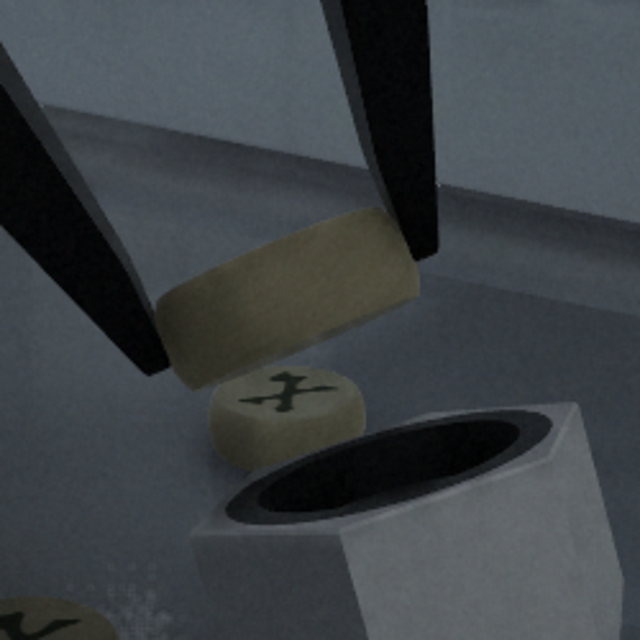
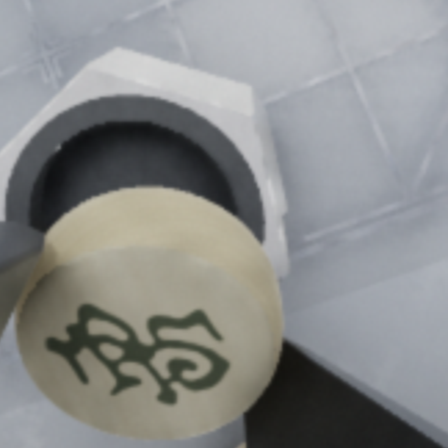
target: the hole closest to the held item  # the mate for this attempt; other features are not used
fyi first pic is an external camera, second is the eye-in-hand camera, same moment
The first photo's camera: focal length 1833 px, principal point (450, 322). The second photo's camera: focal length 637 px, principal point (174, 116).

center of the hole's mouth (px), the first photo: (388, 464)
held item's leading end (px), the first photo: (306, 344)
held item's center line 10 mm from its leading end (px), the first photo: (278, 277)
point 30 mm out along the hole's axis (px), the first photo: (332, 259)
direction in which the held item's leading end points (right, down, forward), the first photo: [0.40, 0.92, -0.02]
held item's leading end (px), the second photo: (154, 284)
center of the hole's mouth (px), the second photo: (132, 224)
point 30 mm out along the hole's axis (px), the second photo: (94, 308)
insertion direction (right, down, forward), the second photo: [0.10, -0.21, 0.97]
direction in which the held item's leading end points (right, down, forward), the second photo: [0.07, -0.42, 0.90]
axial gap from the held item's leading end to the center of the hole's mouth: 19.8 mm
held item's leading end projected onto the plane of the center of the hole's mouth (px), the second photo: (169, 232)
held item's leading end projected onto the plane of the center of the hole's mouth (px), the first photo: (344, 480)

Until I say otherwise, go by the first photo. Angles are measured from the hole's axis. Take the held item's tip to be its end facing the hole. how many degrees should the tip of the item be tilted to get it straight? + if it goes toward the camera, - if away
-10°

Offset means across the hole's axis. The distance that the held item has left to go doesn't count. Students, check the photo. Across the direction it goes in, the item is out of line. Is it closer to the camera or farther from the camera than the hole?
Closer

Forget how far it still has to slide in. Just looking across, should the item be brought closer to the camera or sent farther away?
farther away

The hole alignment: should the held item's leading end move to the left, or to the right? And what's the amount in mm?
right, 6.5 mm

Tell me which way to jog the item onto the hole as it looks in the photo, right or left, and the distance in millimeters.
Right, 6.5 millimeters
